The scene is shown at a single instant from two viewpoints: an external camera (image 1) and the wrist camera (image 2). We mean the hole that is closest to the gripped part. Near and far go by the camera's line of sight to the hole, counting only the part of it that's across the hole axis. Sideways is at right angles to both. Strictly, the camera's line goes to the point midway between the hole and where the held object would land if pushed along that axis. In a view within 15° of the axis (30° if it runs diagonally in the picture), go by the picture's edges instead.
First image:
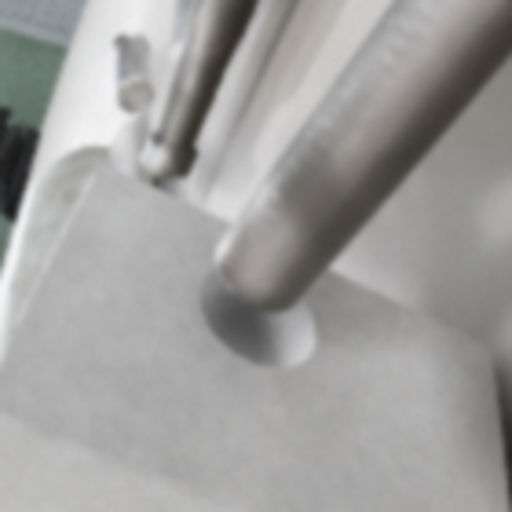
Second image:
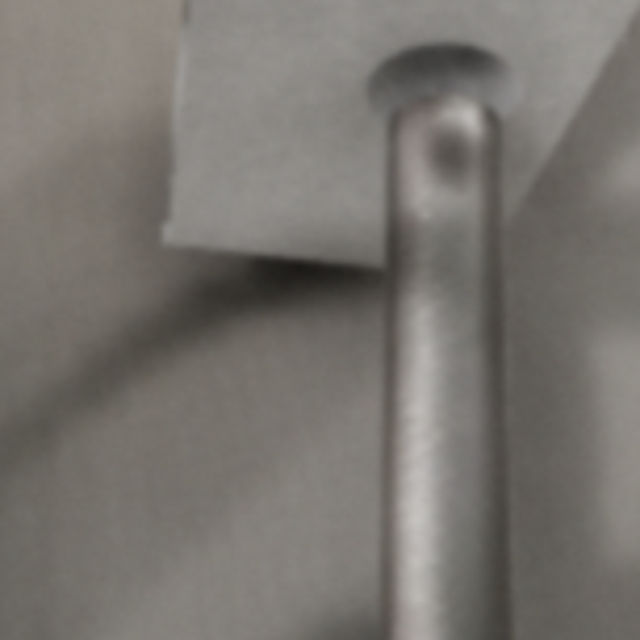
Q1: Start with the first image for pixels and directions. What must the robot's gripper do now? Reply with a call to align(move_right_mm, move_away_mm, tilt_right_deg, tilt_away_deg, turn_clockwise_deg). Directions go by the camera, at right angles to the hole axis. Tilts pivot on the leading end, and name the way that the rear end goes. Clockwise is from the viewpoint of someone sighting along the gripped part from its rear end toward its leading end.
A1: align(2.8, 1.7, -2, -1, 0)

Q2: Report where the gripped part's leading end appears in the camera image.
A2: (256, 276)

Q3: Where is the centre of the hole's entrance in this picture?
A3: (259, 313)

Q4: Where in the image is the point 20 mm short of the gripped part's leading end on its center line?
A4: (358, 146)

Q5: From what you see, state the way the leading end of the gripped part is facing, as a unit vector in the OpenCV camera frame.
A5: [-0.47, 0.59, 0.66]

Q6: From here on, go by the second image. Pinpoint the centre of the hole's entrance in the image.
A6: (444, 92)

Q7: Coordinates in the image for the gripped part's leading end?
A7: (444, 121)

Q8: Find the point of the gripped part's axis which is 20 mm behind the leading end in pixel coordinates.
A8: (445, 317)

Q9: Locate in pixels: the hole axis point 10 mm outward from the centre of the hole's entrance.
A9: (444, 179)

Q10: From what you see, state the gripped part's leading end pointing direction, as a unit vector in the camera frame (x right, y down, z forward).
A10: [0.00, -0.93, 0.36]

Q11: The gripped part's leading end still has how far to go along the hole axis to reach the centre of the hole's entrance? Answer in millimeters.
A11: 5.6 mm

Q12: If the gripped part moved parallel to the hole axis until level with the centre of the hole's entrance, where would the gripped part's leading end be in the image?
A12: (444, 72)

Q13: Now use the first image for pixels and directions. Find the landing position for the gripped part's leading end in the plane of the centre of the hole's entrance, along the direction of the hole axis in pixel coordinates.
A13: (234, 307)

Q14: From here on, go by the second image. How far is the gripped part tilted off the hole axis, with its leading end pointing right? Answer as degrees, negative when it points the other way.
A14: 0
